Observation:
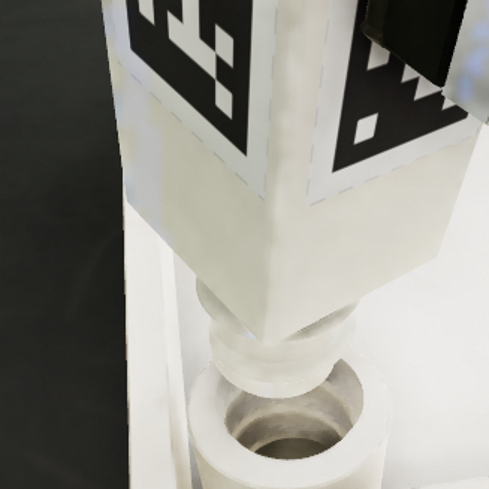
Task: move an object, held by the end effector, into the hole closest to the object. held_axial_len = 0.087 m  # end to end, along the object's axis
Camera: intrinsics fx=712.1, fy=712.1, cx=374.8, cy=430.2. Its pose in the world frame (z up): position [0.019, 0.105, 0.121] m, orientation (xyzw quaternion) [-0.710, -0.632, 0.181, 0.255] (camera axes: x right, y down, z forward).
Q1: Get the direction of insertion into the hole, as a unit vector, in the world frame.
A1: [0.00, 0.00, -1.00]
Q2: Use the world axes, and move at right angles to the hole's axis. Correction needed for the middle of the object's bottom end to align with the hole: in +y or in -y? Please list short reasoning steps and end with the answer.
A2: Move right ≈ 2.3 mm, along [0.02, 1.00, 0.00]
Move away from the camera ≈ -7.6 mm, along [-1.00, 0.02, 0.00]
y: 2.3 × 1.0 + -7.6 × 0.02 = 2.1 mm
Answer: +y
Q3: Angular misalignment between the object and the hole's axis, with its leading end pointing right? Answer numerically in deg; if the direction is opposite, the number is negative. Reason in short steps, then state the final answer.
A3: Leading end at (273, 352)
50 mm back along its center line: (305, 51)
If it were straight, that would be at (251, 35)
The difference has a component of 52.7 px right
At about 9.44 px/mm, that's 52.7 / 9.44 = 5.6 mm
Its back end leans asin(5.6 / 50) = 6° that way, so its leading end points left
Answer: -6
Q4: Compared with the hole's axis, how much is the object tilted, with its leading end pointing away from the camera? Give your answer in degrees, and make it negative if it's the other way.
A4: 3
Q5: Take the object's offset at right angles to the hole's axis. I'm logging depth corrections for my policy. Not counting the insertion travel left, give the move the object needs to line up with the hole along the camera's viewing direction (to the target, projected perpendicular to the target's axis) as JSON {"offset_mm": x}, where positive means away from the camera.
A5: {"offset_mm": -7.6}
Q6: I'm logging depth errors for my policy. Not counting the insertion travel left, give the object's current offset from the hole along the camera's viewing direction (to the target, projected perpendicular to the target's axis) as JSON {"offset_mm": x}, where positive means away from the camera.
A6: {"offset_mm": 7.6}
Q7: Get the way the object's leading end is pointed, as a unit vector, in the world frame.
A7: [-0.05, -0.11, -0.99]
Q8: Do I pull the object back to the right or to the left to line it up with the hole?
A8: right
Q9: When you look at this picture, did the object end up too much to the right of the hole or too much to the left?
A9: left
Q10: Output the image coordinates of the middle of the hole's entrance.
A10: (291, 397)
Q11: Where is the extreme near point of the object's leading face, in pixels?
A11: (276, 402)
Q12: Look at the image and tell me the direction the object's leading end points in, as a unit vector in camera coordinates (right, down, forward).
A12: [-0.18, 0.55, 0.82]
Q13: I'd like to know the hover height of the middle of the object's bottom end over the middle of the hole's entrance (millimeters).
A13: 2.7
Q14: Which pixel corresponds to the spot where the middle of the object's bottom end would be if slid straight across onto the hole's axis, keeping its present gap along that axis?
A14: (290, 387)
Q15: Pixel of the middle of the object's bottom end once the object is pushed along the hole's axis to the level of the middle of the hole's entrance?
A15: (274, 363)
